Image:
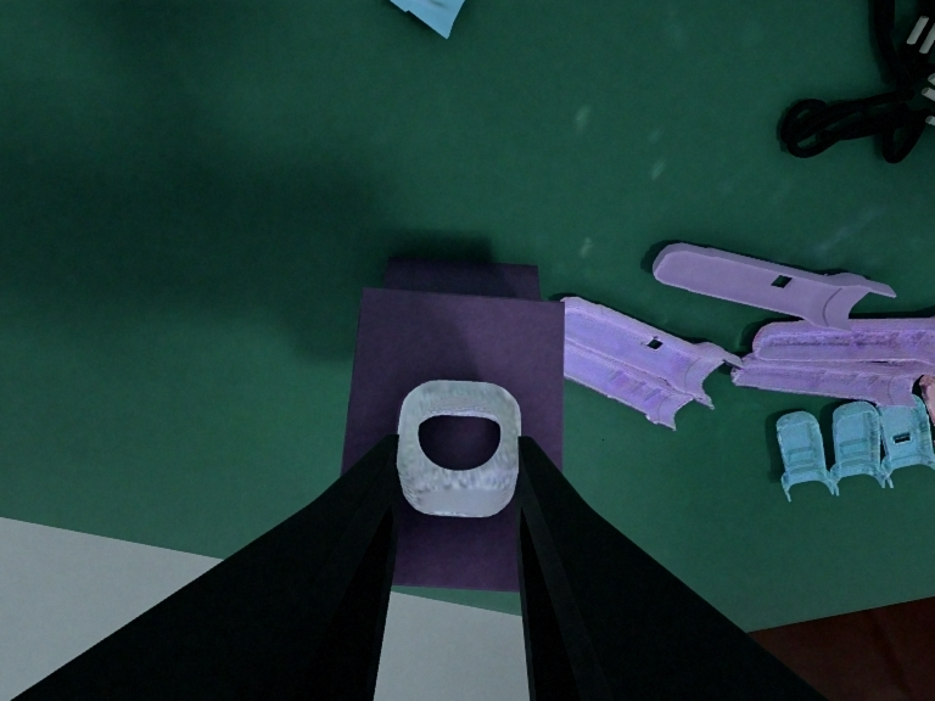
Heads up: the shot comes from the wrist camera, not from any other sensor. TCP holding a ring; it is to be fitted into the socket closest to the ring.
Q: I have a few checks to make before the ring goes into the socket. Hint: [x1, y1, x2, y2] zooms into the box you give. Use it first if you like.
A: [290, 350, 600, 660]
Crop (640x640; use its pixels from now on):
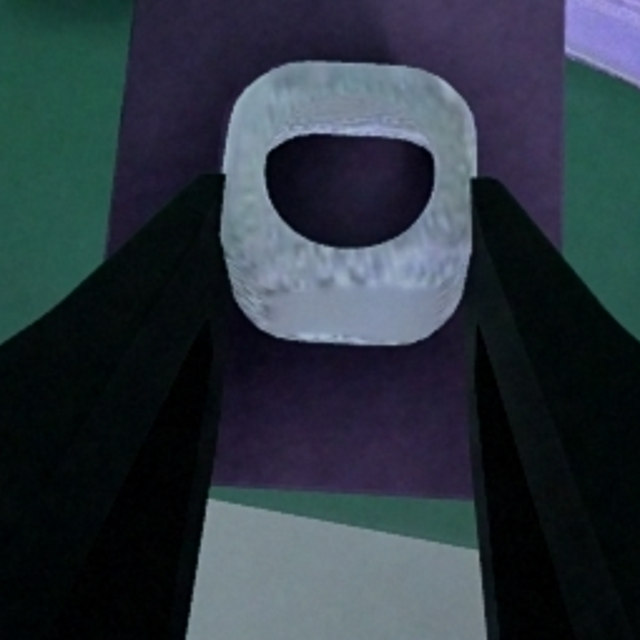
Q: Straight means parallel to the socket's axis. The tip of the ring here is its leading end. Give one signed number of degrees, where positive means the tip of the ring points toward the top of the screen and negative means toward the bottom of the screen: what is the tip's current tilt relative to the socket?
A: -21
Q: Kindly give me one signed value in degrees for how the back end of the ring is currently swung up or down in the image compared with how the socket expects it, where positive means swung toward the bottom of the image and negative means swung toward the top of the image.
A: -21°
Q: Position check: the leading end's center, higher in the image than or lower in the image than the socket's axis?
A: Lower
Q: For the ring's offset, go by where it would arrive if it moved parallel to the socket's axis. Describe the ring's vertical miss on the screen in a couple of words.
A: Too far down
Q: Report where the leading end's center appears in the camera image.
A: [349, 228]
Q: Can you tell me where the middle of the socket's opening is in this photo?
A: [333, 178]
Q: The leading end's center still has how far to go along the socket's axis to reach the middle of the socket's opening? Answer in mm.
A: Can't tell exactly from nearly end-on: probably 1 to 16 mm. A side view would help.
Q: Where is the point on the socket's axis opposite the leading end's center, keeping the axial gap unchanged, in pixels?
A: [334, 168]
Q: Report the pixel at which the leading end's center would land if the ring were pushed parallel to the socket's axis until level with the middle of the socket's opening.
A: [347, 232]
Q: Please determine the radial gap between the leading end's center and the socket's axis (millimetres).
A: 7 mm
